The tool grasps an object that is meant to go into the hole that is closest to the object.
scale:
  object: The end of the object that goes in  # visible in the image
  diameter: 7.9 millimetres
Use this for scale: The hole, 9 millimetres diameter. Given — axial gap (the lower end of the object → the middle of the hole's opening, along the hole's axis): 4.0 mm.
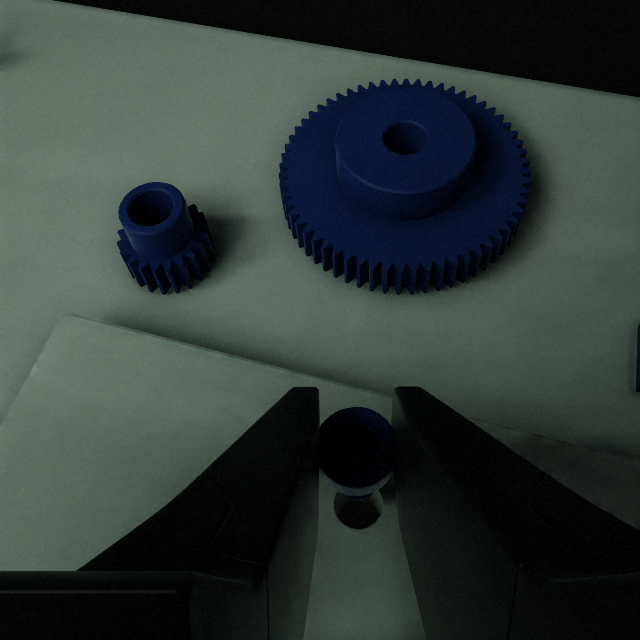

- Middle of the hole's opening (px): [358, 504]
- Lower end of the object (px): [356, 478]
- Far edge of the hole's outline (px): [357, 480]
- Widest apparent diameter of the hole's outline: 48 px
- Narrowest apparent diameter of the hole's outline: 47 px
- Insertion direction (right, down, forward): [0.06, 0.49, 0.87]
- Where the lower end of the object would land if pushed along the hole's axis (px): [357, 484]
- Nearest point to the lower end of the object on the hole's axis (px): [358, 498]
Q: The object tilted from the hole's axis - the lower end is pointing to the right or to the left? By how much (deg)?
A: 0°
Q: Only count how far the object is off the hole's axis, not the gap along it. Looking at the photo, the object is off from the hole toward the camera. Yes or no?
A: No
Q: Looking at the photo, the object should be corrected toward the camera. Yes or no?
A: Yes
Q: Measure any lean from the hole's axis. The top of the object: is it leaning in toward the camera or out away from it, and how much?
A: In toward the camera, 7 degrees
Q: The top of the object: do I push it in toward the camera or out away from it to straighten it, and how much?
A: Out away from the camera, 7 degrees
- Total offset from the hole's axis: 4 mm
